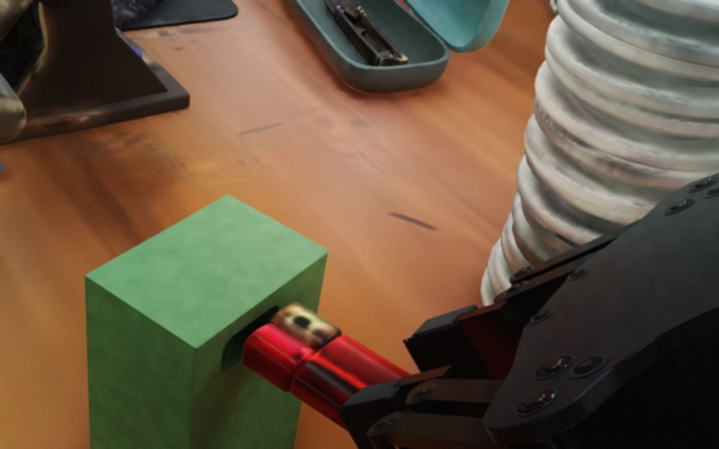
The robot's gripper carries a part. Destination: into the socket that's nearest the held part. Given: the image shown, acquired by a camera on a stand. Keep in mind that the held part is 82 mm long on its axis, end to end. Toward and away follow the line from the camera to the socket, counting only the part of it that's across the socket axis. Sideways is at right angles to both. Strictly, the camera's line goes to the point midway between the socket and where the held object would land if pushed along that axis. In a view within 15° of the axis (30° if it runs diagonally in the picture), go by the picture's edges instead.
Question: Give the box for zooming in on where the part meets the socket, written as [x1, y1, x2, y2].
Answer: [140, 209, 380, 449]
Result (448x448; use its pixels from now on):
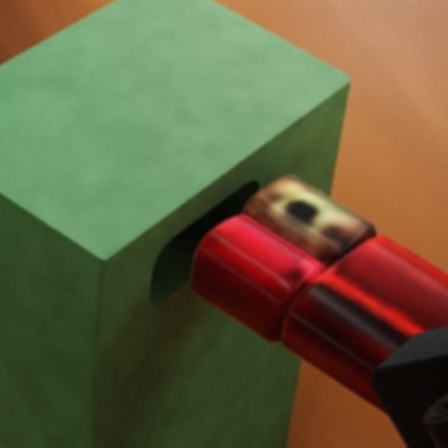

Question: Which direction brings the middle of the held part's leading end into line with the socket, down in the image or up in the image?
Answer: Down

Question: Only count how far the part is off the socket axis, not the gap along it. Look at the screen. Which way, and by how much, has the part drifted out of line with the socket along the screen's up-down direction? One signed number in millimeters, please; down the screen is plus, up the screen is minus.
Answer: -4 mm

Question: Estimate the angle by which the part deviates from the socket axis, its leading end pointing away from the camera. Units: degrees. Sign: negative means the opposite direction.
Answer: 1

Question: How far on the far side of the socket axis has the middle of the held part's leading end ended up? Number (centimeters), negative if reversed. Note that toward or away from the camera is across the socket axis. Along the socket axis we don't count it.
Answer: 0.1

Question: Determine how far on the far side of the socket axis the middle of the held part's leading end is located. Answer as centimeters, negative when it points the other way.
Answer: 0.1
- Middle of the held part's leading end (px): (236, 225)
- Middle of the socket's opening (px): (206, 240)
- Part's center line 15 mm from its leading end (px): (325, 281)
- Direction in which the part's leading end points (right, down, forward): [-0.81, -0.44, 0.39]
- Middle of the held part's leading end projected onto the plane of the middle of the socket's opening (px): (223, 217)
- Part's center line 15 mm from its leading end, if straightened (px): (325, 280)
